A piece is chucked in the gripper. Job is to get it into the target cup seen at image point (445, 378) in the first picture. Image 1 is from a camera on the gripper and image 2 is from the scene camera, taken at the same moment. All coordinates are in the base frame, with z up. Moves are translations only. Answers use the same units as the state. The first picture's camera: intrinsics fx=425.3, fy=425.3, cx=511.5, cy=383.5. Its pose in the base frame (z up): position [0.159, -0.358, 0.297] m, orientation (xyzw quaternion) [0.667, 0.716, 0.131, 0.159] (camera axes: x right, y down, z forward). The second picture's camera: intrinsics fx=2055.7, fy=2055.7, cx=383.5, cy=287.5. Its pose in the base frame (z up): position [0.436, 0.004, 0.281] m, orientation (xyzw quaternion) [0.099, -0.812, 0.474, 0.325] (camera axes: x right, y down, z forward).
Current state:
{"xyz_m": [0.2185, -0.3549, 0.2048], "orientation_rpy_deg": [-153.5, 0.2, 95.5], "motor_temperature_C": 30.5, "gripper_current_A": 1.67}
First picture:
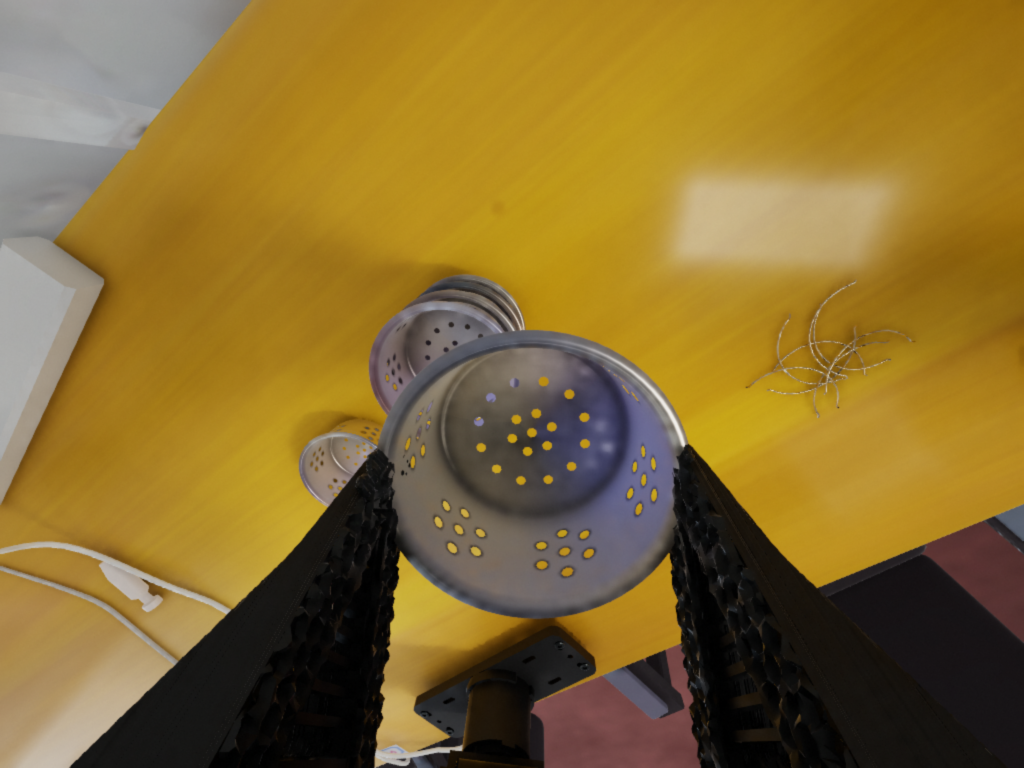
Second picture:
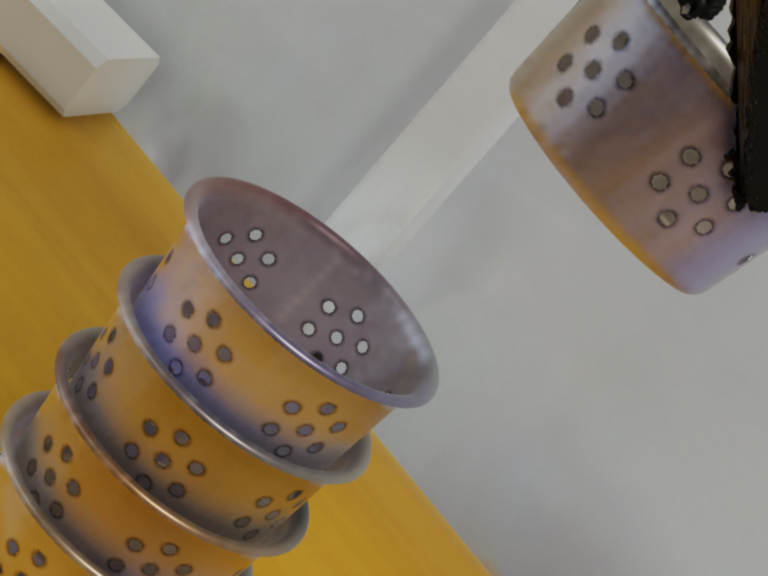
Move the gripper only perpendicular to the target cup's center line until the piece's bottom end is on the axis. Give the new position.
[0.2328, -0.3961, 0.2048]
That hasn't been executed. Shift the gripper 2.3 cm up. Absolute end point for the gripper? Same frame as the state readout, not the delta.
[0.2185, -0.3549, 0.2278]
